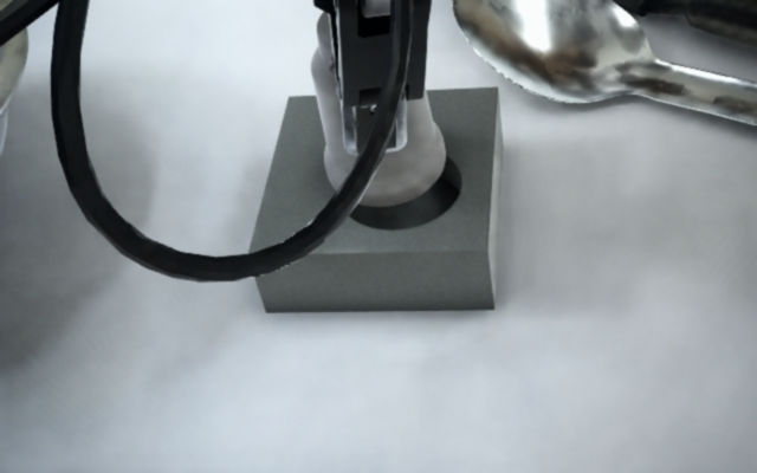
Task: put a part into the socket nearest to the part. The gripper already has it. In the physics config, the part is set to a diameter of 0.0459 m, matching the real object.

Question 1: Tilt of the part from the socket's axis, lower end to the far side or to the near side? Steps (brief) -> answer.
Lower end at x=386, y=162
10 mm back along its center line: x=382, y=144
If it were straight, that would be at x=382, y=143
The difference has a component of 1.7 px to the near side
At about 1.71 px/mm, that's 1.7 / 1.71 = 1.0 mm
Its tail end leans asin(1.0 / 10) = 6° that way, so its lower end points to the far side
Answer: far side
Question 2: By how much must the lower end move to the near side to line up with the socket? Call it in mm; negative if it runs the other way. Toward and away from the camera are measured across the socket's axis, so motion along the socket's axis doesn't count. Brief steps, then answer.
Lower end at x=386, y=162, socket at x=399, y=186
Gap along the axis ≈ 5.3 mm
Pushed straight in, it lands at x=388, y=173
Its miss has a component of 15.0 px to the far side
Scale that way ≈ 1.74 px/mm
Offset = 15.0 / 1.74 = 8.6 mm
Answer: 8.6
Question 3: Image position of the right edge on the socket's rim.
x=461, y=174
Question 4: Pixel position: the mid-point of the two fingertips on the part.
x=367, y=104
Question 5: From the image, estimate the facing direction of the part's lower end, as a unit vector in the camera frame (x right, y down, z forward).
[0.16, 0.62, 0.76]
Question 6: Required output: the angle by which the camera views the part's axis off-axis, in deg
44
